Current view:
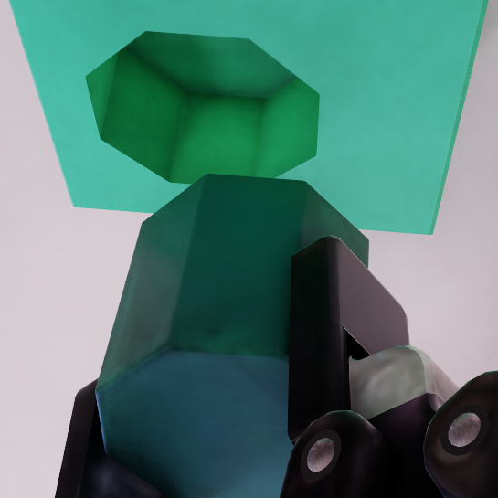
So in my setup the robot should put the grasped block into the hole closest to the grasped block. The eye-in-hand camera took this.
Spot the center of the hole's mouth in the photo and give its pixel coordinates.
(205, 117)

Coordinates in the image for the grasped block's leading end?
(255, 264)

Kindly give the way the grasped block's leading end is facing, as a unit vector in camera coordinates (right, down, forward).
[0.07, -0.72, 0.69]

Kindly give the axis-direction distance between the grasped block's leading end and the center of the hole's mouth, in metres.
0.0246

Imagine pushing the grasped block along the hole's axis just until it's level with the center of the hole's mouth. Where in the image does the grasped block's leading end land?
(268, 153)

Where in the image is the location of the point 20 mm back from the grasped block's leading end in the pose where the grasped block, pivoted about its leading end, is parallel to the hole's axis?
(243, 366)

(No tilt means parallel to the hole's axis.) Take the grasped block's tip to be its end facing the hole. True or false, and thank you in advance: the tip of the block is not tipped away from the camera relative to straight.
False

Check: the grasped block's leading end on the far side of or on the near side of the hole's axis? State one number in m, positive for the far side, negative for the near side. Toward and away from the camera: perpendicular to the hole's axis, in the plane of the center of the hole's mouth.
0.0073
